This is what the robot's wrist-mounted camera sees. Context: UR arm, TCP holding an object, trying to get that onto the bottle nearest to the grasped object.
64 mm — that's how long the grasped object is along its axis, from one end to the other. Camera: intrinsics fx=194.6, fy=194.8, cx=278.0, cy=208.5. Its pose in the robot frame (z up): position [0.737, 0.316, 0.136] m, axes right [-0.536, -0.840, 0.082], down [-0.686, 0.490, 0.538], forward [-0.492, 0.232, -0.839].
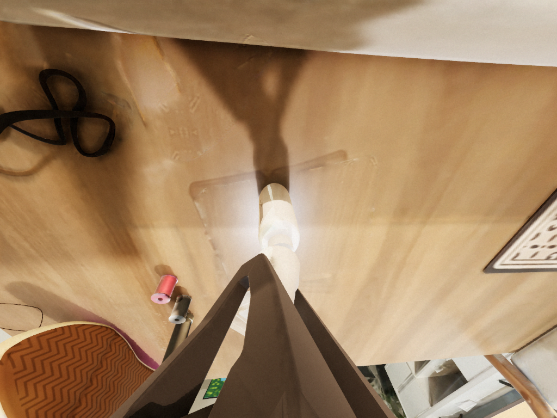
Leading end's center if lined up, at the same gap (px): (282, 264)
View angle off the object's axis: 45°
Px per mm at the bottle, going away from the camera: 1.2

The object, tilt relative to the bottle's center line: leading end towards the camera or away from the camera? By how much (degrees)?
Away, 5°

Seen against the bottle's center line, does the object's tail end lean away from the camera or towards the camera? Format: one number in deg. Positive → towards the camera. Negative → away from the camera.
5
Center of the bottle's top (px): (281, 252)

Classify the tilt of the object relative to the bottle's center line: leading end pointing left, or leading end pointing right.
Right

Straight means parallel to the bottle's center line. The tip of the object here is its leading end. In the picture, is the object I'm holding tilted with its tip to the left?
No

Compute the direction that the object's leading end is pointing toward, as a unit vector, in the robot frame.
[-0.15, -0.11, -0.98]

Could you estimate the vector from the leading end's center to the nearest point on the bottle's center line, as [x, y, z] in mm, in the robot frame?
[-2.9, -1.1, 0.0]
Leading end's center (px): (278, 262)

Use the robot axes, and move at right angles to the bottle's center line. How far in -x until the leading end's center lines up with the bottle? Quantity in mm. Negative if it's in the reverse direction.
2.9

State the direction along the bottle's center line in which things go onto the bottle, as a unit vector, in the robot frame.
[0.00, 0.00, -1.00]
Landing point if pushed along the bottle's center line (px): (276, 250)
